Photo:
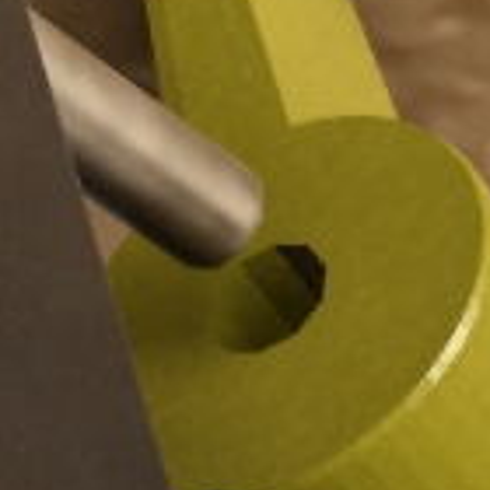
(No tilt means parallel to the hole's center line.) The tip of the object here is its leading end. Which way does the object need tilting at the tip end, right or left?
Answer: Left

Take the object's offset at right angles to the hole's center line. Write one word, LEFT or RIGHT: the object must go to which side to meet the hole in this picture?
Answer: LEFT

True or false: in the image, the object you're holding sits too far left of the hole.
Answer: False

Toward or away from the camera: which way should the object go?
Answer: Away from the camera

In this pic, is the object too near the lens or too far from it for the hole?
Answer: Too near
